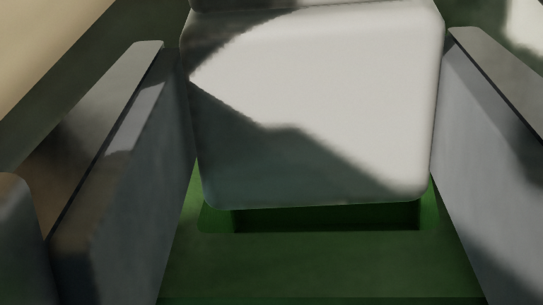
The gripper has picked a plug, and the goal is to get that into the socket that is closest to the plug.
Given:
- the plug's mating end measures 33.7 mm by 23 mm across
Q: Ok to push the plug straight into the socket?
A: No. Twist the plug 4 degrees clockwise, as seen from its back end. Then slide it straight in.
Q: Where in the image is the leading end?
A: (313, 166)
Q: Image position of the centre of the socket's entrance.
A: (317, 180)
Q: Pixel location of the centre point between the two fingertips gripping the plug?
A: (305, 97)
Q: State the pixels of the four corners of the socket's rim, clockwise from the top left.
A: (221, 142), (421, 135), (442, 229), (193, 233)
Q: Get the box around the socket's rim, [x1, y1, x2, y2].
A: [193, 135, 442, 233]
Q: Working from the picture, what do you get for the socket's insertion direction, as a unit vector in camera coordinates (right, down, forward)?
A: [0.10, 0.84, 0.54]
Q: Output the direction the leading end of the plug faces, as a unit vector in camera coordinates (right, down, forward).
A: [0.08, 0.83, 0.56]
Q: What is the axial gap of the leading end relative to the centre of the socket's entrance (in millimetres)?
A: 2.5
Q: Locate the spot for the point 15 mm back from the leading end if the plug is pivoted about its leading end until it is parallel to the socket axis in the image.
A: (307, 84)
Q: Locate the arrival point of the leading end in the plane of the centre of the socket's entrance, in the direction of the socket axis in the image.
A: (314, 178)
